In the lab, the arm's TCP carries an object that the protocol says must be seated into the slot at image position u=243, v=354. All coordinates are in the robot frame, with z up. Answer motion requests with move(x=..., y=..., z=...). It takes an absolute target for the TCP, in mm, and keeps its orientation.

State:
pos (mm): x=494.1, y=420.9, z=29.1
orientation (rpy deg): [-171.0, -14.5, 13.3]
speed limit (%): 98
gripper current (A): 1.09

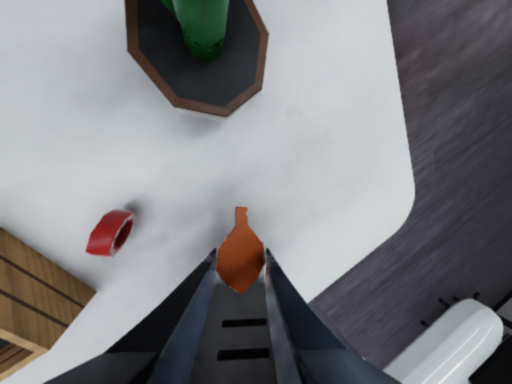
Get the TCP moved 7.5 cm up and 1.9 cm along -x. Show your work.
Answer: Now at x=494.1, y=420.9, z=29.1
Move by x=-19.0, y=0.0, z=75.0
x: 494.1 - 19.0 = 475.1
y: 420.9 + 0.0 = 420.9
z: 29.1 + 75.0 = 104.1
Final answer: move(x=475.1, y=420.9, z=104.1)
